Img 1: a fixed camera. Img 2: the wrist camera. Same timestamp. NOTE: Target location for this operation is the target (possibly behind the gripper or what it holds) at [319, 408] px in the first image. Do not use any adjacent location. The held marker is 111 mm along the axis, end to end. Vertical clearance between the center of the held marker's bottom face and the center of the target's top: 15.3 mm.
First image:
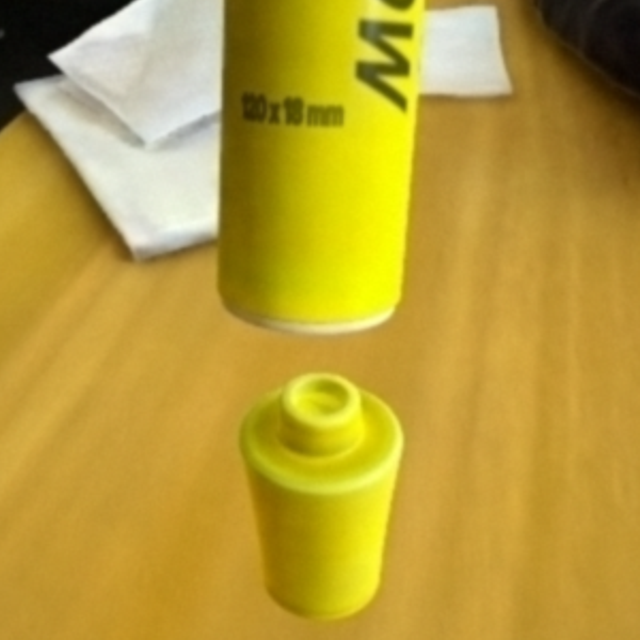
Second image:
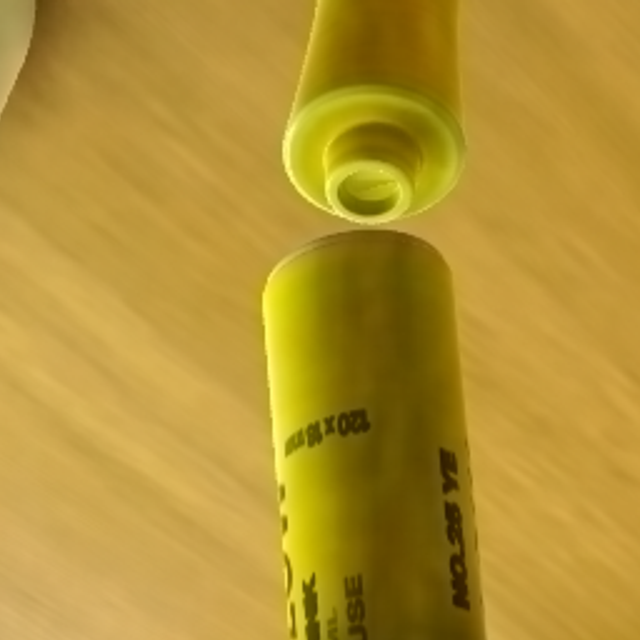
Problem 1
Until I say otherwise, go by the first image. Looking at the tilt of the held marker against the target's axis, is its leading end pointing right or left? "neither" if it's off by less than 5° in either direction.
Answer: neither
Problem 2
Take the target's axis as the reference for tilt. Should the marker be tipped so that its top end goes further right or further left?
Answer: left
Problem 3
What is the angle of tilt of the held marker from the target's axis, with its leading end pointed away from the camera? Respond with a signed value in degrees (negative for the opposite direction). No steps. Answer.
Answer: -14
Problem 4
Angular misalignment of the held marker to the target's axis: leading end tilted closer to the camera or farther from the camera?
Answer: Closer
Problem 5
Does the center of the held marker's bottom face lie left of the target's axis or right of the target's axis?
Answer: Left
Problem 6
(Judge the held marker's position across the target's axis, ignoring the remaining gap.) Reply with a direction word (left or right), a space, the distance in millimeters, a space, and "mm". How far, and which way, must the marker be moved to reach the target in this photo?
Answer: right 1 mm
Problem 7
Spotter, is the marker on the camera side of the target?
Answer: Yes
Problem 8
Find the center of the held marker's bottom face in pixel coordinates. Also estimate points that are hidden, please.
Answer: (306, 303)
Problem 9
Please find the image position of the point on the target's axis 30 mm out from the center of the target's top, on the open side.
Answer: (318, 163)
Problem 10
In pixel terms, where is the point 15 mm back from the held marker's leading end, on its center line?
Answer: (315, 154)
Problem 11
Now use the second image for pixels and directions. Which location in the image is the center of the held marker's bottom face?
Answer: (356, 278)
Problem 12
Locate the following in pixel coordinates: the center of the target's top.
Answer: (371, 180)
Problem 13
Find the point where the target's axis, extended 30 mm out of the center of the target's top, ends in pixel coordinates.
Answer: (348, 408)
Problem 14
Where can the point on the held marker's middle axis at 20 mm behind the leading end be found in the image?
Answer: (372, 462)
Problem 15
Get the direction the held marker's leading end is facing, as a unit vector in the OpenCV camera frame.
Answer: [-0.02, -0.94, 0.35]
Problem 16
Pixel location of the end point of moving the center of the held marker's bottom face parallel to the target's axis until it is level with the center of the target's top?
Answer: (367, 166)
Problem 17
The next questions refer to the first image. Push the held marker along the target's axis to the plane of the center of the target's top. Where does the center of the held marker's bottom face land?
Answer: (307, 417)
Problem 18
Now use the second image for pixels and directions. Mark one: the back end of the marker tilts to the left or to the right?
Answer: right
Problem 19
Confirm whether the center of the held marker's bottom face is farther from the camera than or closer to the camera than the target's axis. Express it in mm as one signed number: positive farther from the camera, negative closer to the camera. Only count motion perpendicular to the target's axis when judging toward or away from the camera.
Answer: -2
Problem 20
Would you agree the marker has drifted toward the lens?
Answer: Yes
